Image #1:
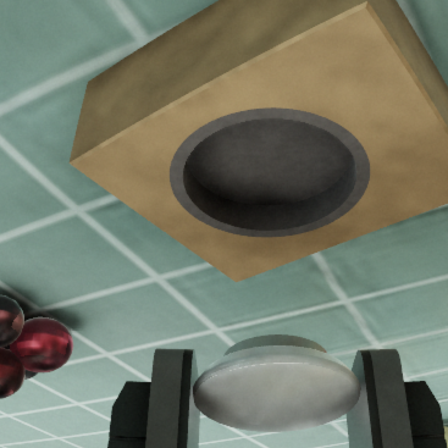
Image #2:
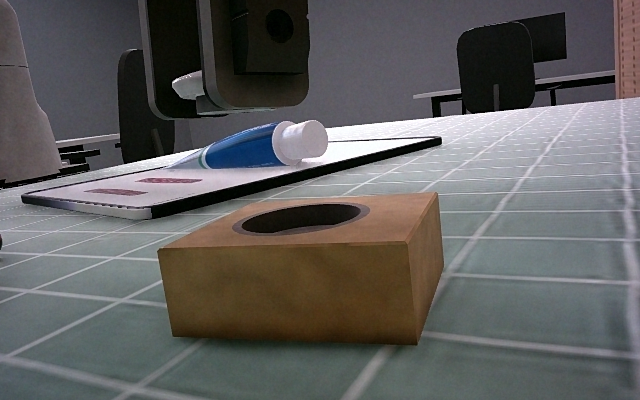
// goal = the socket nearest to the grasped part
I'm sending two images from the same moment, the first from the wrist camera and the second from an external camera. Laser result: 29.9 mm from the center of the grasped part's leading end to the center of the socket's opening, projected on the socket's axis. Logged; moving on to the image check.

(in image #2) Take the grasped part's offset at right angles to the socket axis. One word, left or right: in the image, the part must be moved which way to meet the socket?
right
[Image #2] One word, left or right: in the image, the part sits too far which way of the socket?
left
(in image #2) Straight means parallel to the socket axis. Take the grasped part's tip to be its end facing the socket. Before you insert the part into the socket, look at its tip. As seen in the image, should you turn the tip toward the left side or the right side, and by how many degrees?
The right side, 4 degrees
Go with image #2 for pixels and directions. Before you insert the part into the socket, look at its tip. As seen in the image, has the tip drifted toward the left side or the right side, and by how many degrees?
The left side, 4 degrees
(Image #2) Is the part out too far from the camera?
No
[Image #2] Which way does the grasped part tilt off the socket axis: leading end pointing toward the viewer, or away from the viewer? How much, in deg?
toward, 3°
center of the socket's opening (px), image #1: (270, 180)
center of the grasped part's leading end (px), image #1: (275, 361)
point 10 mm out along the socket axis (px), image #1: (271, 223)
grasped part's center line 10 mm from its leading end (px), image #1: (277, 412)
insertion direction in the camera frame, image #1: [-0.05, -0.84, 0.54]
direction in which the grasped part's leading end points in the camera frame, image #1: [-0.04, -0.79, 0.61]
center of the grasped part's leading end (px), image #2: (237, 111)
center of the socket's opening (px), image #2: (301, 217)
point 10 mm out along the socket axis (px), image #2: (296, 180)
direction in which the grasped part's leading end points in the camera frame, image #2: [0.06, 0.99, 0.12]
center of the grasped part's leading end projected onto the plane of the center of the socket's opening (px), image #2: (254, 230)
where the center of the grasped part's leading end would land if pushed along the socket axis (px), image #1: (270, 226)
